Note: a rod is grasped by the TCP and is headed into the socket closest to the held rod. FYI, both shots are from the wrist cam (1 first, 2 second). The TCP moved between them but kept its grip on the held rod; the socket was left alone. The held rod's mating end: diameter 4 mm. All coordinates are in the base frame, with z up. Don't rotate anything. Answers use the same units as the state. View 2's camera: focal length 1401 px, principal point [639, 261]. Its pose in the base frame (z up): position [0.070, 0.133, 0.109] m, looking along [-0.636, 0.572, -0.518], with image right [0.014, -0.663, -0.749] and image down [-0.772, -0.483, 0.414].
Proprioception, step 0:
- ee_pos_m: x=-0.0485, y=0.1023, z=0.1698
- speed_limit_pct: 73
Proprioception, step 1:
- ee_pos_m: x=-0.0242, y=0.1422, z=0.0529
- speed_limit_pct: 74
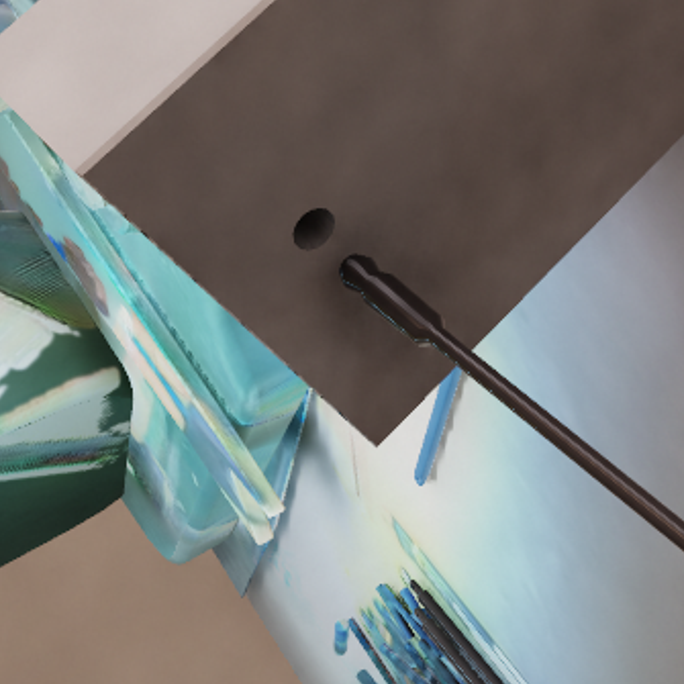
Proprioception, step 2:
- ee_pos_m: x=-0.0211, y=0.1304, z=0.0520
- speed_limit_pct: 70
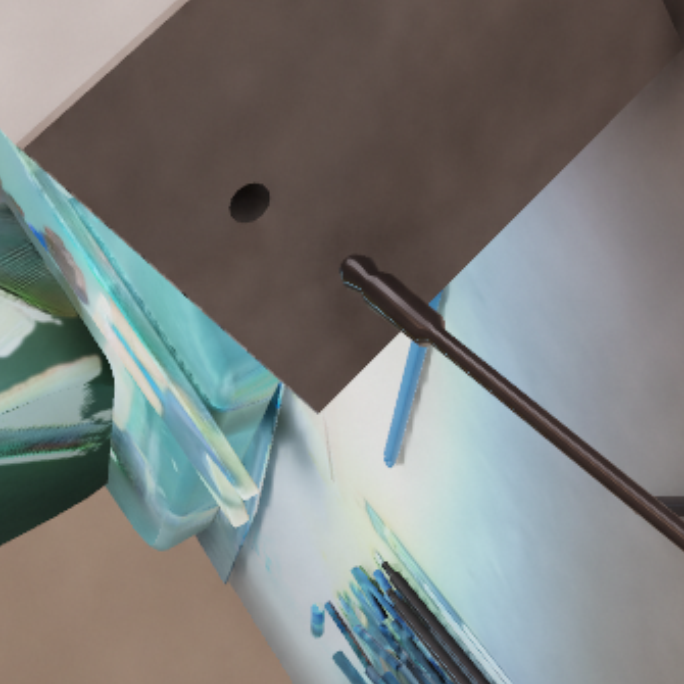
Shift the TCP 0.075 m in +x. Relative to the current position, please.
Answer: x=0.0750, y=0.0000, z=0.0000
